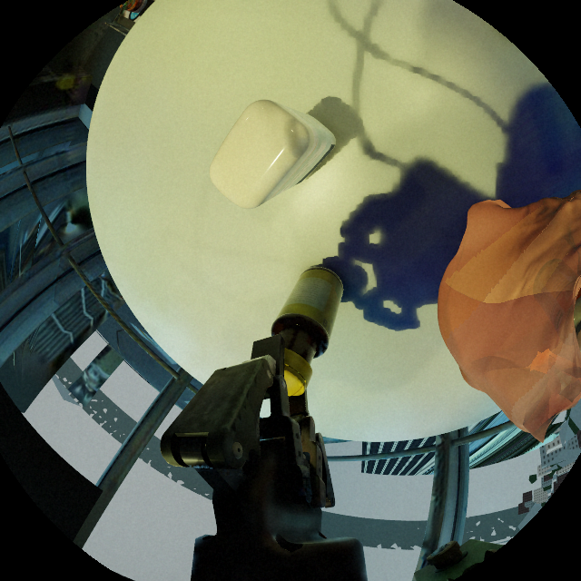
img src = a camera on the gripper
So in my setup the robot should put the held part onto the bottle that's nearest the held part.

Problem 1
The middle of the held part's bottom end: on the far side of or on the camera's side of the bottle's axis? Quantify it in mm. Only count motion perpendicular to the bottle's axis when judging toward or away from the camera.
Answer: Camera's side, 2 mm

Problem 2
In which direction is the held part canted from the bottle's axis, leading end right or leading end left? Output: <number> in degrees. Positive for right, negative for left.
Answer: 5

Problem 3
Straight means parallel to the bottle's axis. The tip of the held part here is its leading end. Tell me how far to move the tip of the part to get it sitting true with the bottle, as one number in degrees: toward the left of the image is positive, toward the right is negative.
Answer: 5°

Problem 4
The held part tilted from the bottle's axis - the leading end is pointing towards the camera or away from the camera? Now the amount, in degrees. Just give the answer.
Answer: Towards, 4°

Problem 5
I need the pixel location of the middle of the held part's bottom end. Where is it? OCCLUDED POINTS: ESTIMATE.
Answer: [287, 364]

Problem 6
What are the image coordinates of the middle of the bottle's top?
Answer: [288, 362]

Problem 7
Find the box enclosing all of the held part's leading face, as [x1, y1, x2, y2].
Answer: [264, 346, 312, 380]

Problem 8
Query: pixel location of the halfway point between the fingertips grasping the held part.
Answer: [281, 359]

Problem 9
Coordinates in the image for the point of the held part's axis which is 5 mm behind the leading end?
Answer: [284, 369]

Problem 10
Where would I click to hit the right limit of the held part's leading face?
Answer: [311, 376]

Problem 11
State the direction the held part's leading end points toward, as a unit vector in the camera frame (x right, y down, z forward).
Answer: [0.42, -0.58, 0.70]

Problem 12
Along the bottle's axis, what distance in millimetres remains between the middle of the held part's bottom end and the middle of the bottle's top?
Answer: 3 mm

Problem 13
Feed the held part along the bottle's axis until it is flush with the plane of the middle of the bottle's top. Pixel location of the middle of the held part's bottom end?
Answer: [289, 361]
